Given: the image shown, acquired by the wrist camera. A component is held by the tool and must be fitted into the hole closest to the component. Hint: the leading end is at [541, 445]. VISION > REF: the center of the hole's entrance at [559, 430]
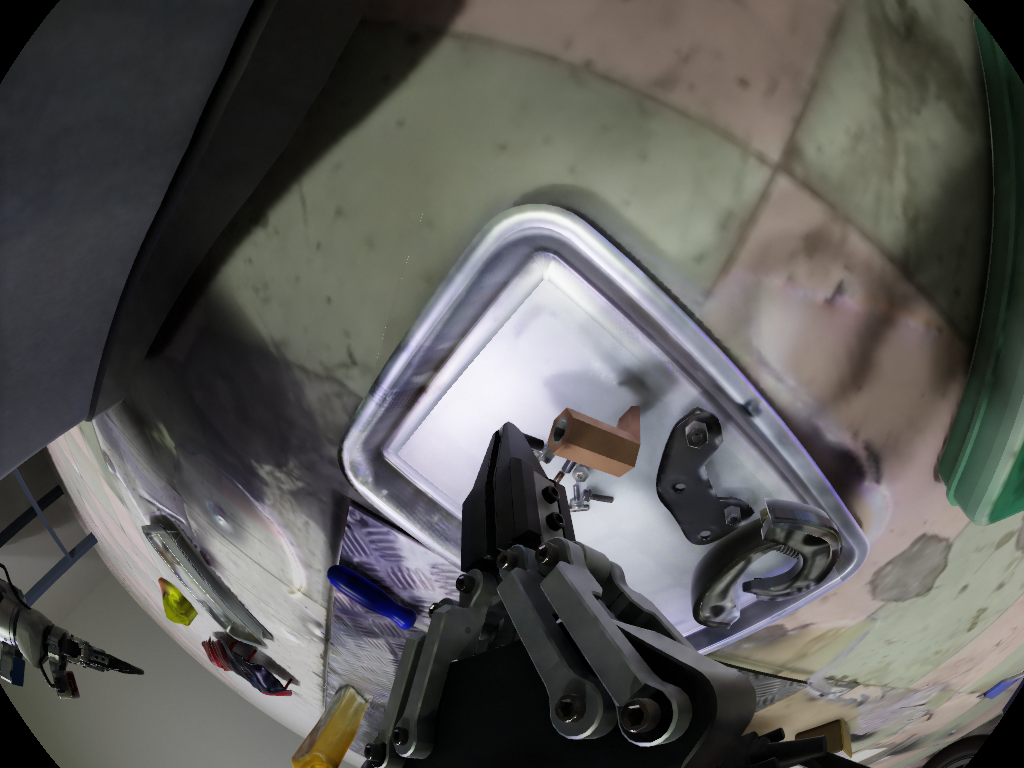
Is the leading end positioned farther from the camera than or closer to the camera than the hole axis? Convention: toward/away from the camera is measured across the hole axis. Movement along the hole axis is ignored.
farther

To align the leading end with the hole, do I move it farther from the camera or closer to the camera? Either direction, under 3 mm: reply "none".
closer

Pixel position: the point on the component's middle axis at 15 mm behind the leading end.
[511, 434]

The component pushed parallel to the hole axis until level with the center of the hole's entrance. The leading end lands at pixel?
[547, 448]

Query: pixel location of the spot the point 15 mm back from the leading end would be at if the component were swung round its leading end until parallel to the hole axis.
[508, 433]

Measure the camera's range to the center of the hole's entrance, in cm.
16.3 cm

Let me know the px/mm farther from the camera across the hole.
1.1

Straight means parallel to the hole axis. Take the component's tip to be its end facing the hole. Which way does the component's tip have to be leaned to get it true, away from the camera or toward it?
Toward

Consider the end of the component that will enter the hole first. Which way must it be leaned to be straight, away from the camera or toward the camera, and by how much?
Toward the camera, 13°

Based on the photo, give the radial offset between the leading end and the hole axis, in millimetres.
9.6 mm
